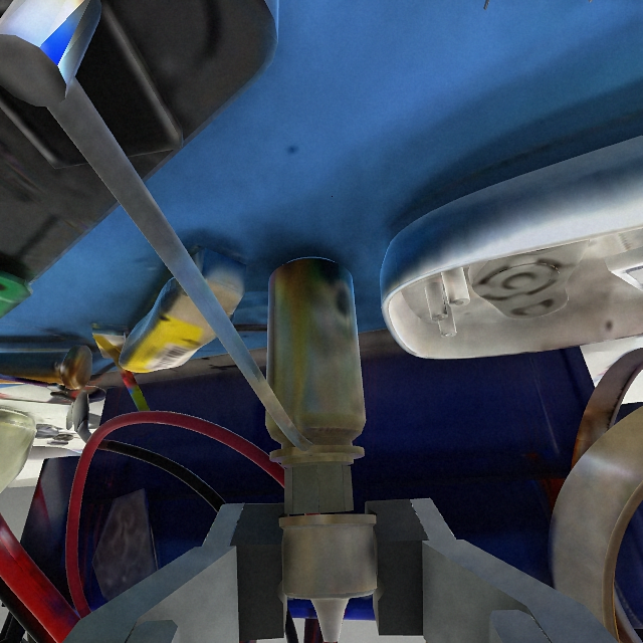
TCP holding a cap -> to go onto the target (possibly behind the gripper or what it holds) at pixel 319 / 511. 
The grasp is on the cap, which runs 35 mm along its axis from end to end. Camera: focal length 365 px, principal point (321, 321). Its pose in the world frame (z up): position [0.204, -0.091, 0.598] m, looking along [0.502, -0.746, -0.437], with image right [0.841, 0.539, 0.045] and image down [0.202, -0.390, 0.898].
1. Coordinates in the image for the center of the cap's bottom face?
(327, 517)
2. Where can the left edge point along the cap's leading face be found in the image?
(279, 518)
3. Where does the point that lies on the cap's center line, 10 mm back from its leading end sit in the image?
(329, 577)
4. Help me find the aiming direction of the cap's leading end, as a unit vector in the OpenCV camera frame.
[-0.03, -0.86, 0.52]
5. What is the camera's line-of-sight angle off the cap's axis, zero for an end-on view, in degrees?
87
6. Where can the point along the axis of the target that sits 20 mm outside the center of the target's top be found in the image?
(324, 639)
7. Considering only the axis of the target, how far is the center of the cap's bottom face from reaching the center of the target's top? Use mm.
1.1 mm
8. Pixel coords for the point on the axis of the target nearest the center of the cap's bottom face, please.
(319, 518)
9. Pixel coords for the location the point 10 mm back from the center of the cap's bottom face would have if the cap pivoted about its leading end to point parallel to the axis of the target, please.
(330, 576)
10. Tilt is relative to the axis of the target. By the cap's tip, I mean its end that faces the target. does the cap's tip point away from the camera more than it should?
yes
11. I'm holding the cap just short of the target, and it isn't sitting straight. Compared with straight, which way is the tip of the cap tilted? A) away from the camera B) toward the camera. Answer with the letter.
A
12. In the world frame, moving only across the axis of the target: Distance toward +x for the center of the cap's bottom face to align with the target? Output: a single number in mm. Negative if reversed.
-2.4
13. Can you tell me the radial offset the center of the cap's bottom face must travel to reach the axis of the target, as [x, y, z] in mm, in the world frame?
[-2.4, 0.7, 0.0]
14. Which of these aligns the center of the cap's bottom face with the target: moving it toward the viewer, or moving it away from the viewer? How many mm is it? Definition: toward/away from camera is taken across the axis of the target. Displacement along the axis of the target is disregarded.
Can't tell exactly from this view: probably between 20.0 mm toward and 7.0 mm away. I'd look again from closer, or from another side.
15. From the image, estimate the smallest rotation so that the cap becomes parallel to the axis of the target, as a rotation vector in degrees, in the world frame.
[4, 4, 0]
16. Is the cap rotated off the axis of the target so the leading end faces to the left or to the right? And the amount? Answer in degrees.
1 degree right
